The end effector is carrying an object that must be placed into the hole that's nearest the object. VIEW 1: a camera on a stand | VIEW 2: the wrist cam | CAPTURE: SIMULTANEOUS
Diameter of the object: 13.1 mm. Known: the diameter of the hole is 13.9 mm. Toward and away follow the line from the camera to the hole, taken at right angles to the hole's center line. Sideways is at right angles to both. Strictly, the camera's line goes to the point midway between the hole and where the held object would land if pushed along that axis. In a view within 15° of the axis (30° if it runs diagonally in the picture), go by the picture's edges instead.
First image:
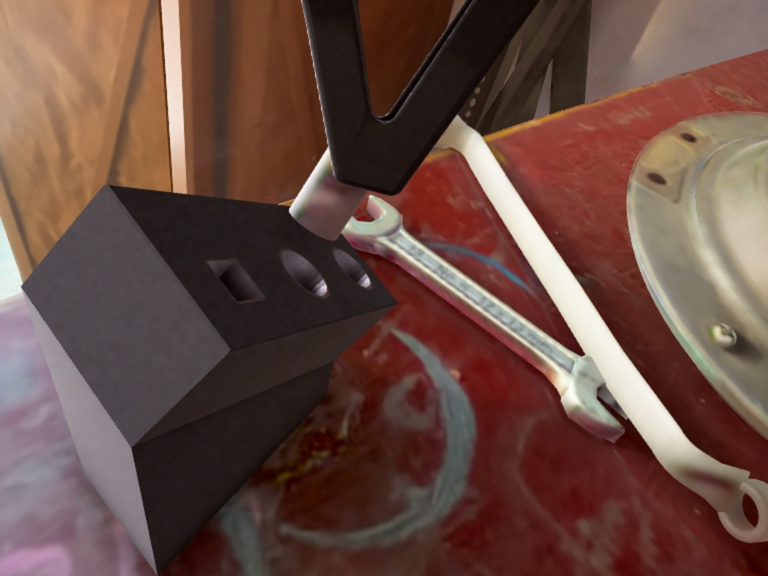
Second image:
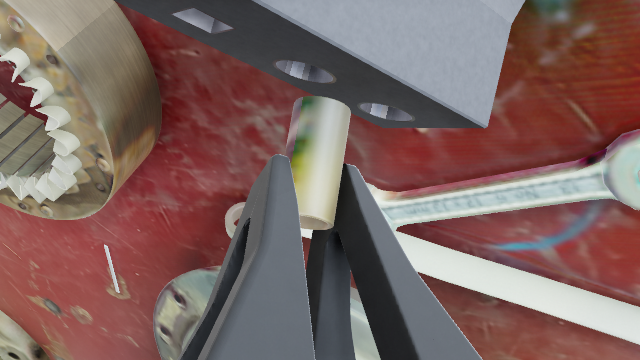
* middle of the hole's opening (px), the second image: (304, 71)
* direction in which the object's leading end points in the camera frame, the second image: [0.15, -0.94, 0.29]
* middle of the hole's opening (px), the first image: (305, 272)
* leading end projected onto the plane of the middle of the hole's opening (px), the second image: (331, 73)
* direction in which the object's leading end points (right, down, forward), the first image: [-0.56, 0.77, 0.30]
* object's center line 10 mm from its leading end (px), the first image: (335, 189)
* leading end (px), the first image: (313, 224)
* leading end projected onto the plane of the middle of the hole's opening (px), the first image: (289, 247)
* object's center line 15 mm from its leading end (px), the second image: (312, 169)

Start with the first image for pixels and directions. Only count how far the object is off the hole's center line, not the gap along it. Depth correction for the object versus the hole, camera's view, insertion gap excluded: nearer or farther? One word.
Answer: nearer
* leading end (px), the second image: (322, 108)
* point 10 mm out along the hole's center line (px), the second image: (293, 111)
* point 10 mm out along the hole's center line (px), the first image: (333, 244)
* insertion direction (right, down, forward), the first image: [-0.70, 0.64, 0.30]

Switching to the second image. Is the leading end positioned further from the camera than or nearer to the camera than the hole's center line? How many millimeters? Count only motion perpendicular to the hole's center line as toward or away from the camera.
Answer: 5.2 mm nearer
